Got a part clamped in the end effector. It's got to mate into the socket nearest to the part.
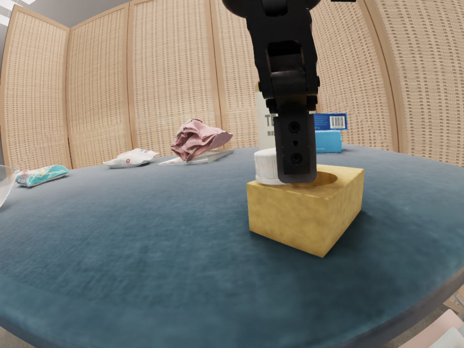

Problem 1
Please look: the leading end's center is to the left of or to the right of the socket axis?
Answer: Left
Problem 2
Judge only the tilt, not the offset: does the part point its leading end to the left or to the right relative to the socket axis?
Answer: Right
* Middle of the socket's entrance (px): (308, 177)
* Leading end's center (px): (283, 176)
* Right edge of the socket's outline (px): (337, 176)
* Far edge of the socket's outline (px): (306, 170)
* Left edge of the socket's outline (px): (279, 178)
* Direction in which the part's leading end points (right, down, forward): [0.15, 0.97, 0.20]
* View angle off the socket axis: 75°
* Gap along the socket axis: 1.5 mm
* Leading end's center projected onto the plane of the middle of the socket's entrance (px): (283, 178)
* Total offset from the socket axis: 17.5 mm
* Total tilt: 4°
